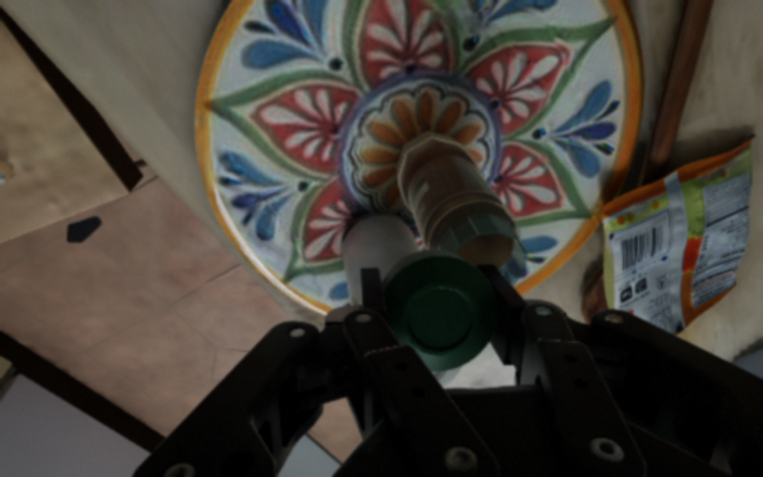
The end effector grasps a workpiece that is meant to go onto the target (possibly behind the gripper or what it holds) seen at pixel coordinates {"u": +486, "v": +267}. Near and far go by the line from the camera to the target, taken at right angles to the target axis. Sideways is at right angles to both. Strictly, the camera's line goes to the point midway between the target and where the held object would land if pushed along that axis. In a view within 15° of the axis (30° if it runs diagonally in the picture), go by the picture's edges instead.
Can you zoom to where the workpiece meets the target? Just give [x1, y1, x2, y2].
[310, 130, 620, 440]
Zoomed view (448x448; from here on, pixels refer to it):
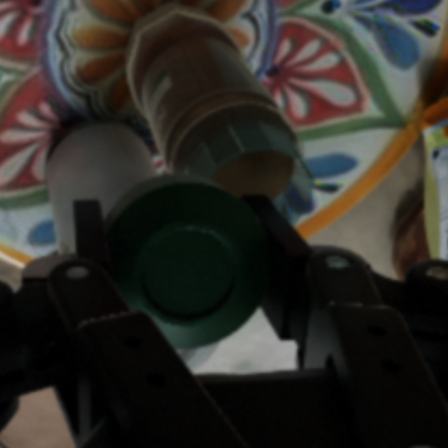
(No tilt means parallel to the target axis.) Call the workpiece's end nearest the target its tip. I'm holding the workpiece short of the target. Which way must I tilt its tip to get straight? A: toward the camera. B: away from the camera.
A
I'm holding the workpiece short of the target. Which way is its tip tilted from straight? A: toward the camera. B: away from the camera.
B
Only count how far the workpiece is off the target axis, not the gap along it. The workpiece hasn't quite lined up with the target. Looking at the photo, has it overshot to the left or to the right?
It has overshot to the left.
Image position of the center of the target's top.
(255, 198)
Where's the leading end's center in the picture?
(175, 248)
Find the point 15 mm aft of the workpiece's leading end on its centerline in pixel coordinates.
(186, 268)
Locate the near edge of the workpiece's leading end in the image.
(140, 181)
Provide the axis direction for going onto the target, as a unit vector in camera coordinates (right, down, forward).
[-0.12, -0.53, 0.84]
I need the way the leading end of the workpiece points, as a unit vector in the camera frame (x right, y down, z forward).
[-0.06, -0.17, 0.98]
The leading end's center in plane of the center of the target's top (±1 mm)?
No
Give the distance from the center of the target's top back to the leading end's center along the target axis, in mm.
15.6 mm
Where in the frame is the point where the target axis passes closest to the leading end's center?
(274, 233)
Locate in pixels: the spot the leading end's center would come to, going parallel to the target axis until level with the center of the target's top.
(163, 212)
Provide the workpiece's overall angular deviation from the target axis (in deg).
22.9 deg
